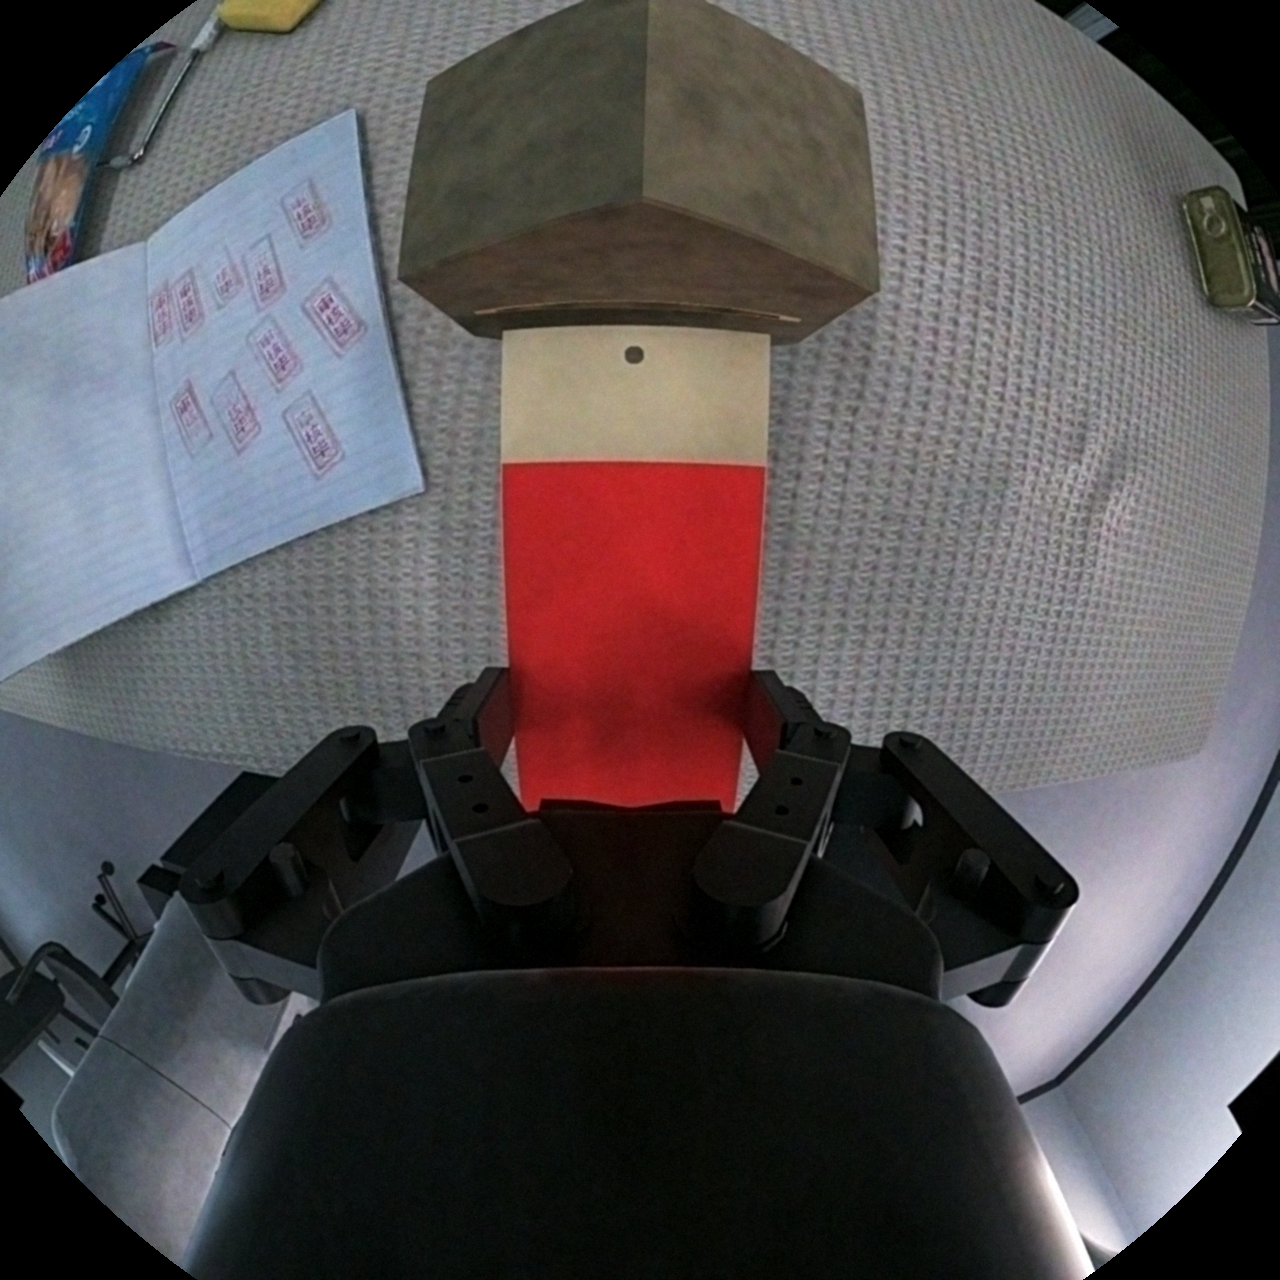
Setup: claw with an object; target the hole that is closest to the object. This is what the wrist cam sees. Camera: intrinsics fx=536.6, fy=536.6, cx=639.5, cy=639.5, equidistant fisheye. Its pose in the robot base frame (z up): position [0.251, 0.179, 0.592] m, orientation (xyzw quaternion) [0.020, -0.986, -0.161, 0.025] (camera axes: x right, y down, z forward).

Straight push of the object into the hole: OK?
Yes. It's lined up and straight, so slide it straight in.
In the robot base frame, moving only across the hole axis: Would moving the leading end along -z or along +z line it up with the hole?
+z
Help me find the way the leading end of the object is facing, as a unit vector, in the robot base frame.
[0.03, -1.00, 0.00]
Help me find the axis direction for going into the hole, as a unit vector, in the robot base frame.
[0.02, -1.00, 0.00]
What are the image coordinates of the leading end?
[636, 325]
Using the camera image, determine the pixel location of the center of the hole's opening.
[637, 304]
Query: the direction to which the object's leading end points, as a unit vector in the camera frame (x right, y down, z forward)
[0.02, -0.95, -0.32]
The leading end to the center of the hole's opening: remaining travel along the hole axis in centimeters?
0.5 cm
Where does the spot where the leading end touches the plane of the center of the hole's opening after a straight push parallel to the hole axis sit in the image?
[637, 306]
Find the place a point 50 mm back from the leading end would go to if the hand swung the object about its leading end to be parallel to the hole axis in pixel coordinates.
[632, 513]
